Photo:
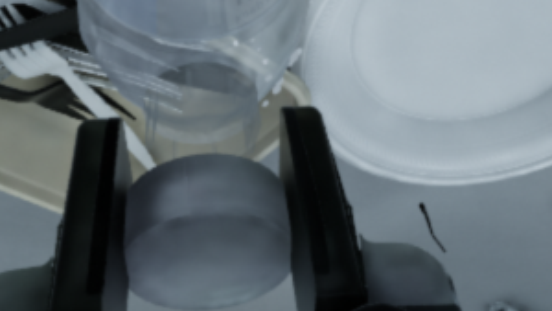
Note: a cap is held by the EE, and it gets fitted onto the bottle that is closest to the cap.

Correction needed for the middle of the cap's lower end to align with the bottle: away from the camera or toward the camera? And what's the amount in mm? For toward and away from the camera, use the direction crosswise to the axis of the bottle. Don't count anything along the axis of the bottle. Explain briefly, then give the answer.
Leading end at x=205, y=205, bottle at x=202, y=136
Gap along the axis ≈ 20.9 mm
Pushed straight on, it lands at x=199, y=118
Its miss has a component of 17.8 px toward the camera
Scale that way ≈ 3.37 px/mm
Offset = 17.8 / 3.37 = 5.3 mm
Answer: away, 5.3 mm

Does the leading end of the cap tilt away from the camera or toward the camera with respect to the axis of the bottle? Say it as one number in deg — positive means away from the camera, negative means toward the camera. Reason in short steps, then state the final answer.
Leading end at x=205, y=205
10 mm back along its center line: x=208, y=256
If it were straight, that would be at x=208, y=255
The difference has a component of 0.2 px away from the camera
At about 3.42 px/mm, that's 0.2 / 3.42 = 0.1 mm
Its back end leans asin(0.1 / 10) = 1° that way, so its leading end points toward the camera
Answer: -1

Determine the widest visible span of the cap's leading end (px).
168 px

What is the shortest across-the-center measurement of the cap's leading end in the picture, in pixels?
102 px

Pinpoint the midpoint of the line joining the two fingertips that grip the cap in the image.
x=203, y=150

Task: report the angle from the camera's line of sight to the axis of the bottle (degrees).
48°

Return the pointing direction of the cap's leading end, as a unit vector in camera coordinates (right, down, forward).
[-0.11, -0.63, 0.77]
